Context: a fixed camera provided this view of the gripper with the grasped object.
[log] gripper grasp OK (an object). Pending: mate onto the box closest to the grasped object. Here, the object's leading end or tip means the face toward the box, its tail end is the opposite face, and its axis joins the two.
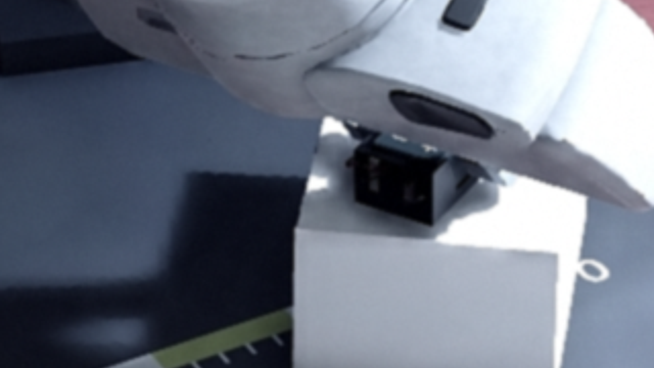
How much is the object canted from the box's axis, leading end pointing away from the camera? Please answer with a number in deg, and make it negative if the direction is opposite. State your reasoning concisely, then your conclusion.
If it were straight, the object would be seen about 55° from end-on
It's seen about 56° from end-on
Its tail end leans 56 - 55 = 1° further from the camera, so its leading end points nearer to the camera
Answer: -1

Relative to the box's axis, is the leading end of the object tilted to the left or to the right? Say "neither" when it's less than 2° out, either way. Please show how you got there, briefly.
Leading end at [435, 172]
10 mm back along its center line: [435, 146]
If it were straight, that would be at [435, 147]
The difference has a component of 0.2 px to the left
At about 3.11 px/mm, that's 0.2 / 3.11 = 0.1 mm
Its tail end leans asin(0.1 / 10) = 1° that way, so its leading end points to the right
Answer: neither

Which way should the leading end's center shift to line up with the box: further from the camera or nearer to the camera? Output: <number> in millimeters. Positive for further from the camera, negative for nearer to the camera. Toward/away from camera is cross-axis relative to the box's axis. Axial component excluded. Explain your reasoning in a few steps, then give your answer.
Leading end at [435, 172], box at [446, 145]
Gap along the axis ≈ 1.9 mm
Pushed straight on, it lands at [435, 177]
Its miss has a component of 32.4 px nearer to the camera
Scale that way ≈ 1.77 px/mm
Offset = 32.4 / 1.77 = 18.3 mm
Answer: 18.3

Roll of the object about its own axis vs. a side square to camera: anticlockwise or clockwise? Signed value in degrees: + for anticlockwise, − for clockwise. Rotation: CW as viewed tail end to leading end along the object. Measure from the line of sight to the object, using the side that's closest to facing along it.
-29

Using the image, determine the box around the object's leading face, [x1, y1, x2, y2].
[354, 119, 515, 227]

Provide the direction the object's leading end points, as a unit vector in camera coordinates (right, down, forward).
[0.00, 0.82, 0.57]

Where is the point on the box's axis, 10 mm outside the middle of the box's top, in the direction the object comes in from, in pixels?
[447, 119]
